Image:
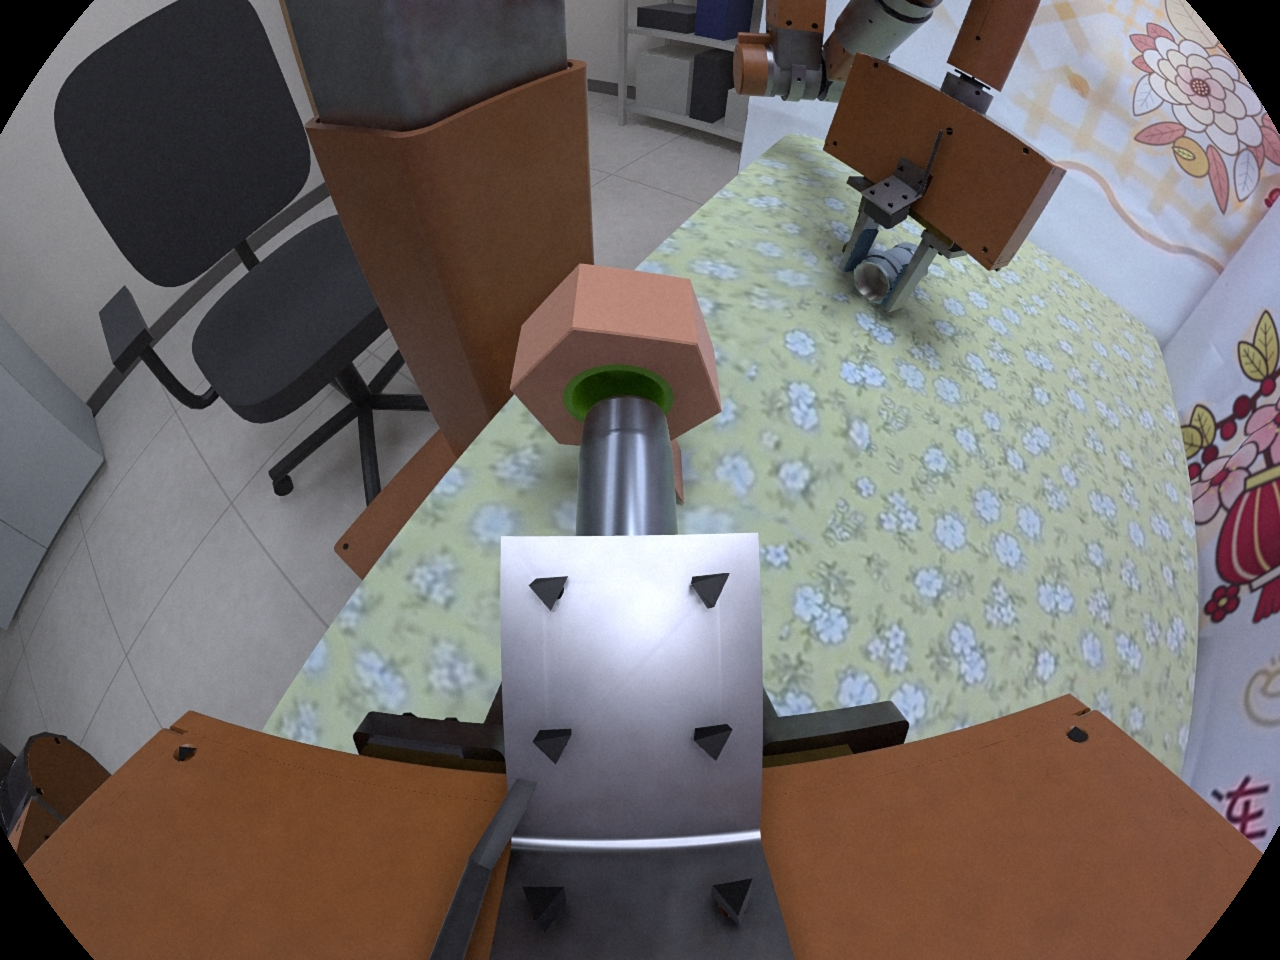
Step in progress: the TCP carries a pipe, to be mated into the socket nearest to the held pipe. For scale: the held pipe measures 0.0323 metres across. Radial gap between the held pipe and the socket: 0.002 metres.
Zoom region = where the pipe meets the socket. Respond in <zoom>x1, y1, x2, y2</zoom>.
<zoom>520, 290, 810, 580</zoom>
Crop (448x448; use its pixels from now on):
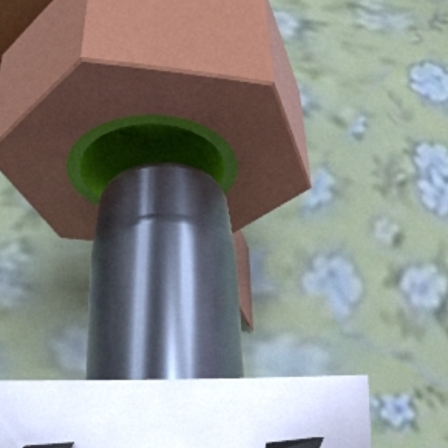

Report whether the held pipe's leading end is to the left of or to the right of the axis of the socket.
Right

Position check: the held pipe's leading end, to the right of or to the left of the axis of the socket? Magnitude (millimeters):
Right, 2.7 mm

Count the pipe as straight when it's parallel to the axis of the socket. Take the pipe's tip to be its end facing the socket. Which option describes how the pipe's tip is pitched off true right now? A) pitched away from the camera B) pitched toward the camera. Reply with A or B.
A

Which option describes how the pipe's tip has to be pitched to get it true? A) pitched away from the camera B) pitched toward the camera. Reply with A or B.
B
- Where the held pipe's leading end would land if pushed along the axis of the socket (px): [163, 156]

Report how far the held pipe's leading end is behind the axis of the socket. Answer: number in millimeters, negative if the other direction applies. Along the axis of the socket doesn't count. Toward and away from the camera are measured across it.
-6.0

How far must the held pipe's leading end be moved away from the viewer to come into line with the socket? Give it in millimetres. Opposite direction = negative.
6.0
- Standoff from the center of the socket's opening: 13.1 mm
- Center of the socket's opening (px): [152, 170]
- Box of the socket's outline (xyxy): [79, 124, 224, 211]
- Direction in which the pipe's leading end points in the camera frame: [-0.02, -0.87, 0.50]
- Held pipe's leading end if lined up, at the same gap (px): [151, 214]
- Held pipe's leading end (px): [162, 200]
